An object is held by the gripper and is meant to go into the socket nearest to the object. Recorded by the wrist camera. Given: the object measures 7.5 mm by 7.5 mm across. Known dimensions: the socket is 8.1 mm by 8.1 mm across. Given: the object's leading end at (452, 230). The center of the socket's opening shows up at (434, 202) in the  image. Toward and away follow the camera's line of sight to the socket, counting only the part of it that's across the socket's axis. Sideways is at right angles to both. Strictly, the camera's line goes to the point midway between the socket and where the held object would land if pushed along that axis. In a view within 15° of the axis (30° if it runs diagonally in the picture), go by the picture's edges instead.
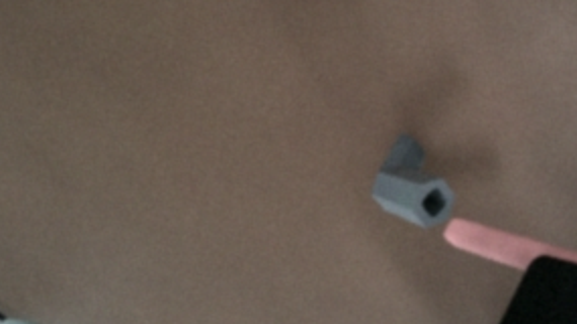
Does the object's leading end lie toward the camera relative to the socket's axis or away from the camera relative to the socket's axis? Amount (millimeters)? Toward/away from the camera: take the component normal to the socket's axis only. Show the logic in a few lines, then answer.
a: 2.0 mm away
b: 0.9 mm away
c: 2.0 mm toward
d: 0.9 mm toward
Leading end at (452, 230), socket at (434, 202)
Gap along the axis ≈ 18.6 mm
Pushed straight in, it lands at (422, 218)
Its miss has a component of 4.9 px toward the camera
Scale that way ≈ 2.45 px/mm
Offset = 4.9 / 2.45 = 2.0 mm
Answer: c

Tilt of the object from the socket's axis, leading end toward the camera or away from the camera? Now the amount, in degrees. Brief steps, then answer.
If it were straight, the object would be seen about 36° from end-on
It's seen about 41° from end-on
Its rear end leans 41 - 36 = 5° away from the camera, so its leading end points toward the camera
Answer: toward, 5°

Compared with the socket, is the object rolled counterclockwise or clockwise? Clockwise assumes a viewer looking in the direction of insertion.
counterclockwise

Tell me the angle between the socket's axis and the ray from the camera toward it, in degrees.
33°

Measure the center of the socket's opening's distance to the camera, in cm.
18.5 cm

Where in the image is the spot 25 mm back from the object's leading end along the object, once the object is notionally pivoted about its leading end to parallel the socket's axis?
(501, 251)
